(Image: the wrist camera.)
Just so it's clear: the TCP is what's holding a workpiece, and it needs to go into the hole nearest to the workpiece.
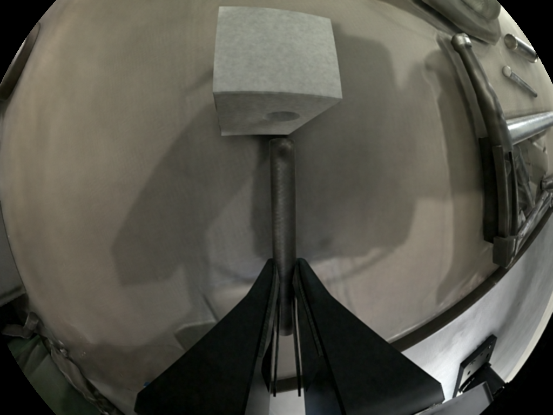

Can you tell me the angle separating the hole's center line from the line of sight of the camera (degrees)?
74.3°
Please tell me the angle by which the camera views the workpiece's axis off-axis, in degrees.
80.4°
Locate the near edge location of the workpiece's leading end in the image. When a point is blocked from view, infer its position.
(281, 137)
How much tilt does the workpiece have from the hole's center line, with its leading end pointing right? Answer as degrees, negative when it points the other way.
0.7
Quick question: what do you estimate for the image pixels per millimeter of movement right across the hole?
2.5
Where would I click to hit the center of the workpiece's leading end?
(281, 140)
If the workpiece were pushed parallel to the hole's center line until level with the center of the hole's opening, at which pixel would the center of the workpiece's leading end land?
(281, 119)
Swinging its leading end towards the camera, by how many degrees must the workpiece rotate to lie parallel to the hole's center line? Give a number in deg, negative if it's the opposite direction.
0.3
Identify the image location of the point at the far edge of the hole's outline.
(281, 121)
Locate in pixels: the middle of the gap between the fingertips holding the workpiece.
(284, 269)
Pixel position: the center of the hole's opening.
(281, 116)
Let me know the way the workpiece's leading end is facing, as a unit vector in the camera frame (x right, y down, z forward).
[-0.03, -0.99, -0.15]
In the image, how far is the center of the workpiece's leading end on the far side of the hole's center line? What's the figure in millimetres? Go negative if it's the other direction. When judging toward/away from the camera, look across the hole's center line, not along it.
4.3
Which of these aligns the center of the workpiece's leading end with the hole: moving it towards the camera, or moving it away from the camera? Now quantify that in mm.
towards, 4.3 mm
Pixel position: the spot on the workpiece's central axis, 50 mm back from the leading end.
(284, 253)
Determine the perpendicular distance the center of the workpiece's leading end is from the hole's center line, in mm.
4.3 mm
